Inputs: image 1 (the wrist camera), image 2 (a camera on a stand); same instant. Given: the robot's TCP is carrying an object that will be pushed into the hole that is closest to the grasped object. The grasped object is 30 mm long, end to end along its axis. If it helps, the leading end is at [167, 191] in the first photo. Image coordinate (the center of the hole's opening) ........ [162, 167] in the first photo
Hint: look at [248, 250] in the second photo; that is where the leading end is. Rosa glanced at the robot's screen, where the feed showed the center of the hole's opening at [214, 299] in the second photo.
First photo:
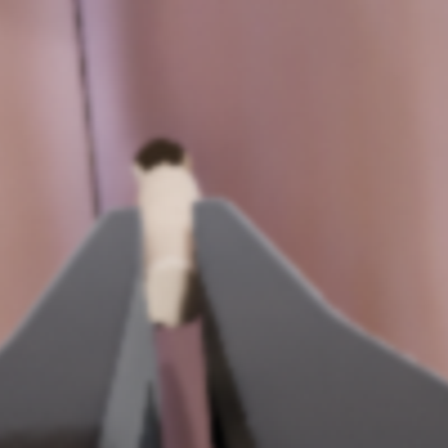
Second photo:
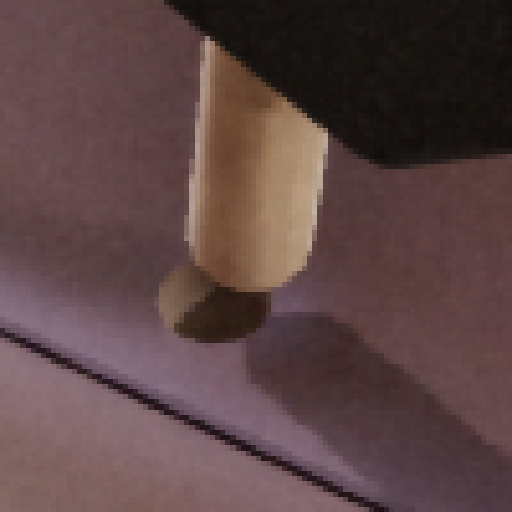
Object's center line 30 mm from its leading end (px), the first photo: [172, 295]
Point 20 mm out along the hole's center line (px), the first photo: [166, 198]
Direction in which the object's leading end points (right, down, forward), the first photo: [0.01, -0.23, 0.97]
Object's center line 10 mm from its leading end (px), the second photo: [264, 109]
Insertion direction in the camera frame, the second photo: [0.08, 0.67, 0.74]
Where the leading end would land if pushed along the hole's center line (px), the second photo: [250, 310]
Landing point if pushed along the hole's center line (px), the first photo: [166, 185]
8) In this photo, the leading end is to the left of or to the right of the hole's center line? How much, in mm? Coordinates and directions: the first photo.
Right, 0.4 mm
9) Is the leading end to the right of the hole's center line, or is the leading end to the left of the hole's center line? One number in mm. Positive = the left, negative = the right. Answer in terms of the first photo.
-0.4
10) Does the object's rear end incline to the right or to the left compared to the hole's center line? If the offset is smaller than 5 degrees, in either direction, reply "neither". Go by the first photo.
neither
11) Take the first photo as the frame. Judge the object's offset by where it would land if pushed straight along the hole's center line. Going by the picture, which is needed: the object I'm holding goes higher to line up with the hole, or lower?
higher
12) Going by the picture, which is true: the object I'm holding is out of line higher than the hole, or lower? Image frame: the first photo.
lower
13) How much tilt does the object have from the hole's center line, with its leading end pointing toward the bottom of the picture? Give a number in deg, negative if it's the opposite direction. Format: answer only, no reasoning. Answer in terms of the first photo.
-6.6
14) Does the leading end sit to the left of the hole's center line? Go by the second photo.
No
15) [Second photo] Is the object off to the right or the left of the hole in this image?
The right
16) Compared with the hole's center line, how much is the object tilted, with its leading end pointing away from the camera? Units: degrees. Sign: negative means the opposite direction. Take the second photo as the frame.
4.5
